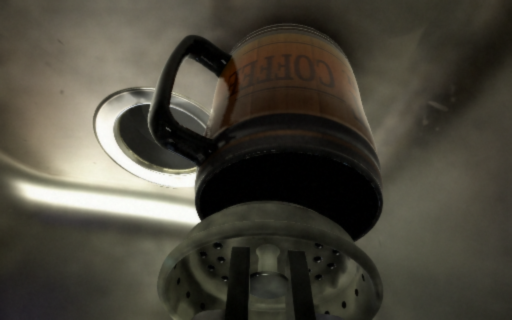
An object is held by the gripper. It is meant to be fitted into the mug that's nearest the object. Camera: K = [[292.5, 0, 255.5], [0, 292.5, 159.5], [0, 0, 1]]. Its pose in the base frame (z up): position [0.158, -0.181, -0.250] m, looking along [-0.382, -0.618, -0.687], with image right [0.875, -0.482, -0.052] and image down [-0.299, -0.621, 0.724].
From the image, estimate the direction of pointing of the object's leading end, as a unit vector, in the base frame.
[-0.09, -0.16, -0.98]
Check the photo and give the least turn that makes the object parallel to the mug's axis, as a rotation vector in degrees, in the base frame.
[9, -5, 0]
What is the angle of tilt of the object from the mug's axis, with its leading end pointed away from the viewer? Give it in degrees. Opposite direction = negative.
10.4
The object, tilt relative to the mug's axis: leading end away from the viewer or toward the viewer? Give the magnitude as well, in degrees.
10.4° away
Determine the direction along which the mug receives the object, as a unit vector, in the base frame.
[0.00, 0.00, -1.00]
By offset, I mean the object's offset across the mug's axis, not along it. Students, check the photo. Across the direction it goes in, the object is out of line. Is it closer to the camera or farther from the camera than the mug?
Farther
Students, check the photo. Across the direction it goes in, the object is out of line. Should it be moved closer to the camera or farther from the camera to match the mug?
Closer
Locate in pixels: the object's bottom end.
[268, 251]
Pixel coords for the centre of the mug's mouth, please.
[287, 215]
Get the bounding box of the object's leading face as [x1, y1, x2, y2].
[196, 197, 342, 290]
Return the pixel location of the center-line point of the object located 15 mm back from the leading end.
[267, 283]
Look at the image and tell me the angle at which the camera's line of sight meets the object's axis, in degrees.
53.3
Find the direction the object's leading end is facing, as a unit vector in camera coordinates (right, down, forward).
[0.05, -0.59, 0.81]
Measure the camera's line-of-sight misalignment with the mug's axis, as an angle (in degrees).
57.1
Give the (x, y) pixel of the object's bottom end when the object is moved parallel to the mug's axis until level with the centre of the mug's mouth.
[269, 219]
